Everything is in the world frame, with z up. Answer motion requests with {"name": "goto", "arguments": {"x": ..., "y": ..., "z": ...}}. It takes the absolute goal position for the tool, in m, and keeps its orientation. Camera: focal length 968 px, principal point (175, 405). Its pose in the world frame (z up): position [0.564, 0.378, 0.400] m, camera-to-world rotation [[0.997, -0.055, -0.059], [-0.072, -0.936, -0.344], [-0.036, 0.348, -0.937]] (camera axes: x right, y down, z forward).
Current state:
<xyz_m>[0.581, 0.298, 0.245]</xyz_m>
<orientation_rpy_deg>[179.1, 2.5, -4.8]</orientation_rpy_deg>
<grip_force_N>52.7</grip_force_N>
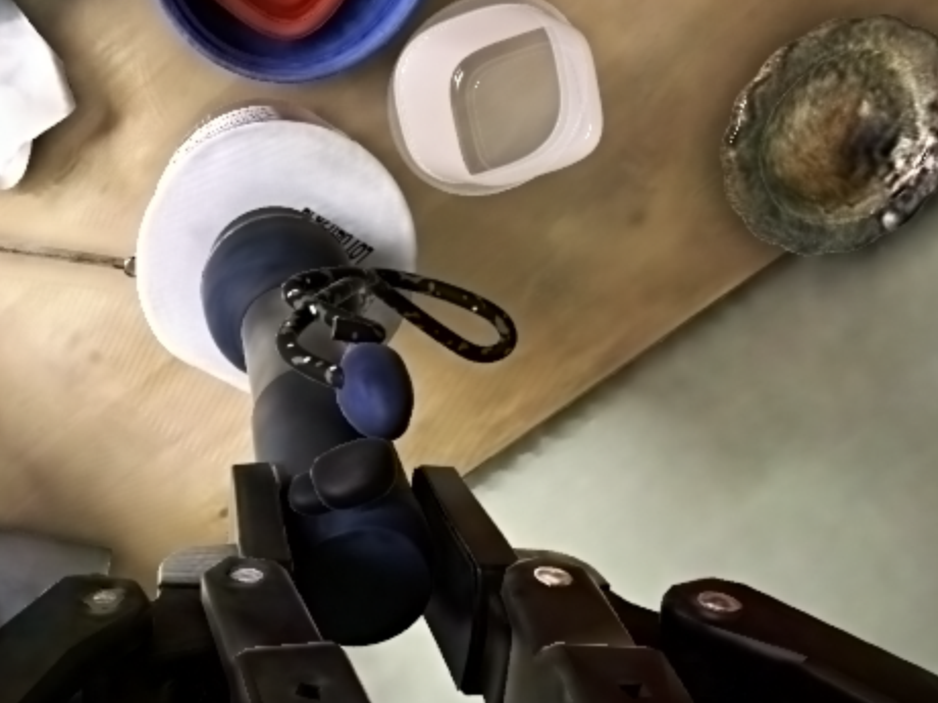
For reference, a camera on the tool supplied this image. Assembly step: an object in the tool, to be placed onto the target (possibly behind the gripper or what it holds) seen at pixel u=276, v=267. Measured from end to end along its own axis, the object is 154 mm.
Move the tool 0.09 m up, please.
{"name": "goto", "arguments": {"x": 0.581, "y": 0.298, "z": 0.335}}

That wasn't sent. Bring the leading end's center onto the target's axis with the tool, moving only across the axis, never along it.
{"name": "goto", "arguments": {"x": 0.583, "y": 0.297, "z": 0.245}}
